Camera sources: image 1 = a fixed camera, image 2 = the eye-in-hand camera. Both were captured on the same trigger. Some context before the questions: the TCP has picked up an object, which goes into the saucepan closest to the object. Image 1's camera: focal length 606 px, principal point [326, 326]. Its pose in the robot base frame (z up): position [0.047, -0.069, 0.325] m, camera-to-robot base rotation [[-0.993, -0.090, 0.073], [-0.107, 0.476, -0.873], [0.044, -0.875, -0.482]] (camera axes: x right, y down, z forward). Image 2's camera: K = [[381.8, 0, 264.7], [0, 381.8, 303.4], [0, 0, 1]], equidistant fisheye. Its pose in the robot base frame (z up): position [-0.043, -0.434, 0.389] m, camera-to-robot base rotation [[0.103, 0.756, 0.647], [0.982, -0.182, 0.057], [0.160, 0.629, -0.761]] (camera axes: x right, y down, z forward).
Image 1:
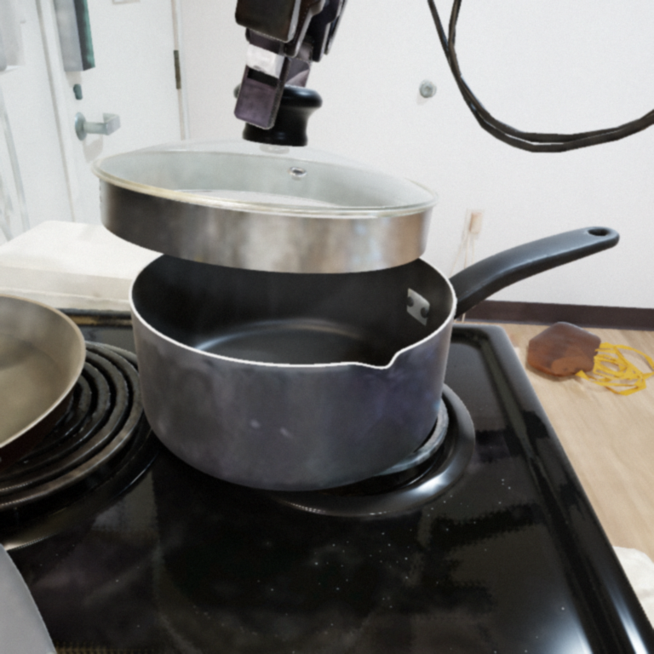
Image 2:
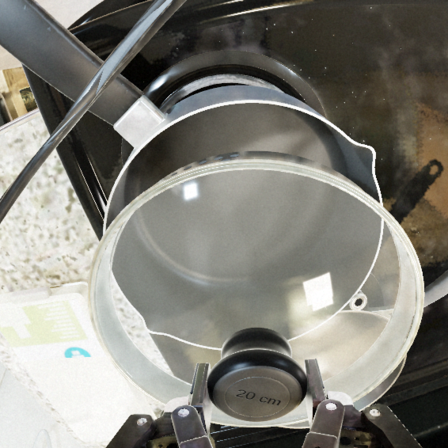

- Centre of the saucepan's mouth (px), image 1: [294, 283]
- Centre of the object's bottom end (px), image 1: [268, 225]
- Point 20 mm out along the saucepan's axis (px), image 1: [294, 254]
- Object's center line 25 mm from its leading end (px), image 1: [271, 184]
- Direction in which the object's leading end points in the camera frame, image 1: [-0.11, 0.92, 0.38]
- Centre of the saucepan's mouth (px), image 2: [248, 247]
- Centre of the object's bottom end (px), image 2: [255, 299]
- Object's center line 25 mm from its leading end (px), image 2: [255, 324]
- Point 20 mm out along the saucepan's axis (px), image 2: [252, 263]
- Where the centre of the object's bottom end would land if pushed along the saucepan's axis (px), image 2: [248, 268]
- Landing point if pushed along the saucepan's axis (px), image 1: [268, 279]

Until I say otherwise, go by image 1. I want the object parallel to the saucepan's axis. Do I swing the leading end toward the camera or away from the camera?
Away

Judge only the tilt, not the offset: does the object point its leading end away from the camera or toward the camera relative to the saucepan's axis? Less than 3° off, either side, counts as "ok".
Toward

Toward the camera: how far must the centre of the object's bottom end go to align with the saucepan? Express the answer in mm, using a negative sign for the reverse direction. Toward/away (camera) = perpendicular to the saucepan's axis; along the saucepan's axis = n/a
+5.4

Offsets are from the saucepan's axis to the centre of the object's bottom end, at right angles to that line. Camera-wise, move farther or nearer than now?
Nearer

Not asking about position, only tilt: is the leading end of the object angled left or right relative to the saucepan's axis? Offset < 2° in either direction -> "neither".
Left

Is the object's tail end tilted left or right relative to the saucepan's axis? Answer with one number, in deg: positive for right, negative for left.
+4
